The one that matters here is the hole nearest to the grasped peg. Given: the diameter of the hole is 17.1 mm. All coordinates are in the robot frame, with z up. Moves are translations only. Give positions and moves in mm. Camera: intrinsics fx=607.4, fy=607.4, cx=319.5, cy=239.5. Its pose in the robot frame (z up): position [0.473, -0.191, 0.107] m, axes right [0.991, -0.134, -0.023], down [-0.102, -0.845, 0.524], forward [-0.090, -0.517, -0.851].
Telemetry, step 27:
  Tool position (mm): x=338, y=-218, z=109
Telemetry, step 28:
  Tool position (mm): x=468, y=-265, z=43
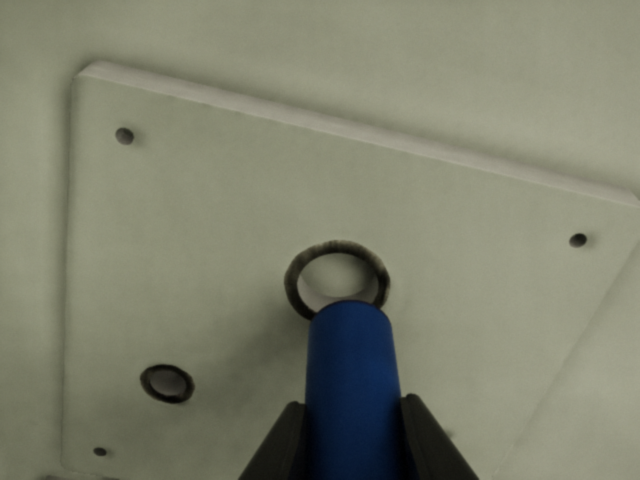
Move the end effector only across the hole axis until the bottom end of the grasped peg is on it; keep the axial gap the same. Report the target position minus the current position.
x=-2, y=-1, z=0

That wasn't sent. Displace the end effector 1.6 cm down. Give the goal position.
x=468, y=-265, z=27
